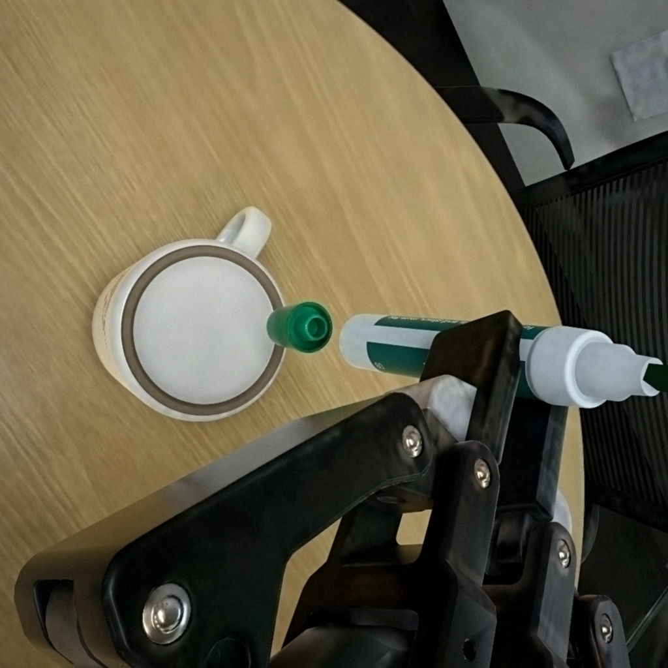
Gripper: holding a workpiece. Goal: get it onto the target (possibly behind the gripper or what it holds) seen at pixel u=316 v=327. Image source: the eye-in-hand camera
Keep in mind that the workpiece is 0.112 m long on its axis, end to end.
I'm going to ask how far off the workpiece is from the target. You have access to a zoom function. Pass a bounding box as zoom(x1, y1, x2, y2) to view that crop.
zoom(290, 290, 430, 430)
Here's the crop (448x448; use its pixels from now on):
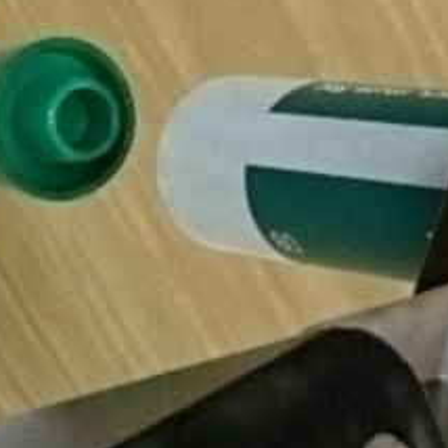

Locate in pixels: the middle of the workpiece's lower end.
(230, 162)

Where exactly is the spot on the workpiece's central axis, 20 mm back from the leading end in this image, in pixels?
(336, 176)

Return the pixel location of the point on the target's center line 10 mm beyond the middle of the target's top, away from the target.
(128, 121)

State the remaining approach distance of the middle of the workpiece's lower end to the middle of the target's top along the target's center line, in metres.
0.0212 m

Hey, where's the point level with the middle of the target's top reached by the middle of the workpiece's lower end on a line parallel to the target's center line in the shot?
(131, 156)

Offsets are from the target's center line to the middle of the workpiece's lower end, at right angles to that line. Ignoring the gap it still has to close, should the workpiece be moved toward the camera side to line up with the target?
Yes

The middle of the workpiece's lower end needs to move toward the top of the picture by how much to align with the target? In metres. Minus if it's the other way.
0.0038

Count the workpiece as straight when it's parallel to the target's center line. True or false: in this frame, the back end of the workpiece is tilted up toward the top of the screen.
False

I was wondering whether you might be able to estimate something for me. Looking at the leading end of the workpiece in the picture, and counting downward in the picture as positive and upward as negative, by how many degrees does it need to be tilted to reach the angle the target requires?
+2°
